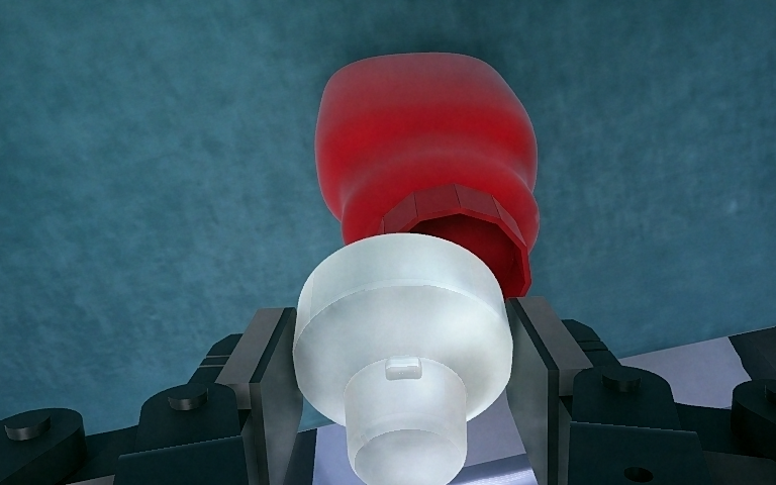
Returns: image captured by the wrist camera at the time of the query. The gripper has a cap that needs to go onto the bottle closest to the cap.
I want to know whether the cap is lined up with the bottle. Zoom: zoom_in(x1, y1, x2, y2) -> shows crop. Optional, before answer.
zoom_in(160, 45, 600, 485)
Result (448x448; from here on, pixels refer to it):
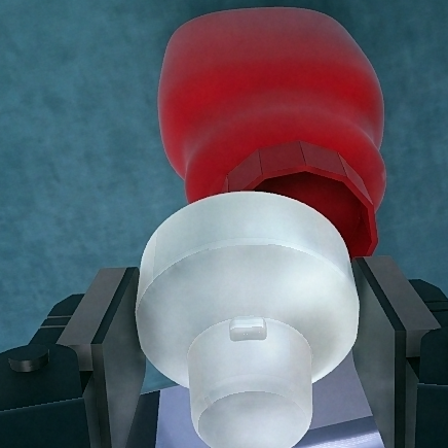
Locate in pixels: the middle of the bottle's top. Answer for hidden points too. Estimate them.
(297, 239)
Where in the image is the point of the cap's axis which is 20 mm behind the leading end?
(248, 351)
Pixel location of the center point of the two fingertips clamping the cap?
(247, 321)
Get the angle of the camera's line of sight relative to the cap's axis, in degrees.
42.9
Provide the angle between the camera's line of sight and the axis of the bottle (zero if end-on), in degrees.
31.2
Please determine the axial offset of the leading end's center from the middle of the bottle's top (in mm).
15
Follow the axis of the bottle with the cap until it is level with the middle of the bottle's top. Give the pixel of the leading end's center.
(242, 235)
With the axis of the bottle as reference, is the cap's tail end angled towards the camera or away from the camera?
Away
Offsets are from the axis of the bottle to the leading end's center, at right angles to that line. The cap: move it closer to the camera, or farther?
Farther
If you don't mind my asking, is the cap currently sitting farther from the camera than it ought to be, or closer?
closer
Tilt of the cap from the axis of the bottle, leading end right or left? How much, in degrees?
2.1° right
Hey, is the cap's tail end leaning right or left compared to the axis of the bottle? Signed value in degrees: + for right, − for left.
-2.1
